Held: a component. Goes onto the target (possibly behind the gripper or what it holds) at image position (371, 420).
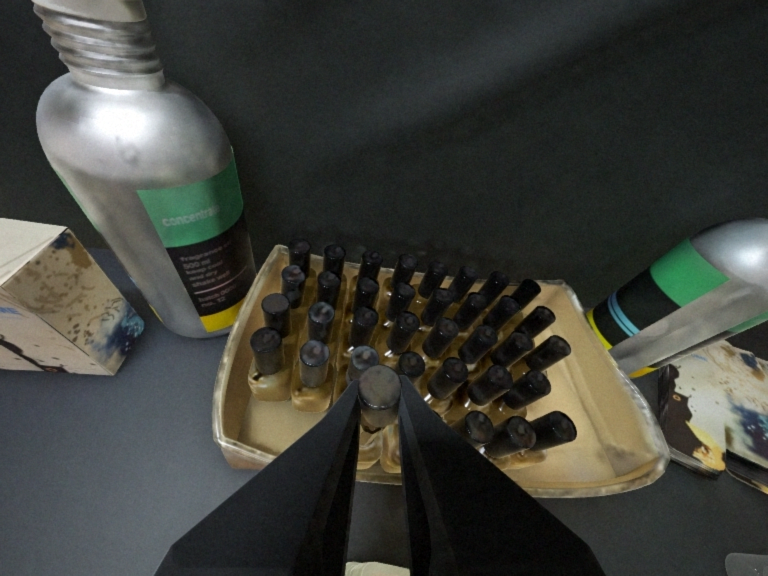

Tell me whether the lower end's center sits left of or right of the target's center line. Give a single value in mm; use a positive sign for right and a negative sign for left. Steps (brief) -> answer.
Lower end at (380, 407), target at (371, 420)
Gap along the axis ≈ 19.9 mm
Pushed straight on, it lands at (371, 420)
Its miss has a component of 0.3 px right
Scale that way ≈ 2.05 px/mm
Offset = 0.3 / 2.05 = 0.1 mm
So: 0.1
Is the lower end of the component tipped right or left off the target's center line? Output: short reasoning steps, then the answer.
Lower end at (380, 407)
20 mm back along its center line: (379, 393)
If it were straight, that would be at (391, 390)
The difference has a component of 11.3 px left
At about 2.63 px/mm, that's 11.3 / 2.63 = 4.3 mm
Its top leans asin(4.3 / 20) = 12° that way, so its lower end points right
So: right
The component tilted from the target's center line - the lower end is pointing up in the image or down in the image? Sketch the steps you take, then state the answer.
Lower end at (380, 407)
20 mm back along its center line: (379, 393)
If it were straight, that would be at (391, 390)
The difference has a component of 3.3 px down in the image
At about 2.7 px/mm, that's 3.3 / 2.7 = 1.2 mm
Its top leans asin(1.2 / 20) = 3° that way, so its lower end points up in the image
So: up
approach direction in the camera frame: [-0.21, 0.64, 0.74]
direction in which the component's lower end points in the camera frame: [0.00, 0.60, 0.80]
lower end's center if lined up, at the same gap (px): (380, 407)
